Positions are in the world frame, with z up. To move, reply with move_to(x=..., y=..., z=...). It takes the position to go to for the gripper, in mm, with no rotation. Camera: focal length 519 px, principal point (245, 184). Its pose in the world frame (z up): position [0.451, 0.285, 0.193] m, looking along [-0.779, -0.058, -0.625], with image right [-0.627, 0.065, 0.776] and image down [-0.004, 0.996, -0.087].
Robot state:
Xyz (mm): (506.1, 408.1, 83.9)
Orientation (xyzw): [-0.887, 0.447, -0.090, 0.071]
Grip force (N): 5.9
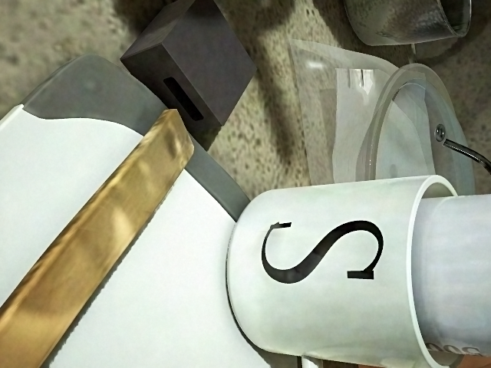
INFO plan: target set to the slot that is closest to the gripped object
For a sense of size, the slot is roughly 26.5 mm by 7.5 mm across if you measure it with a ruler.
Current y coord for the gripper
408.1 mm

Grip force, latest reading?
5.9 N

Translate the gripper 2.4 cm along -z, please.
move_to(x=506.1, y=408.1, z=59.9)

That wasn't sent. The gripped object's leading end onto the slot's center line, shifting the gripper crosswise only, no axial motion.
move_to(x=512.3, y=402.5, z=85.0)
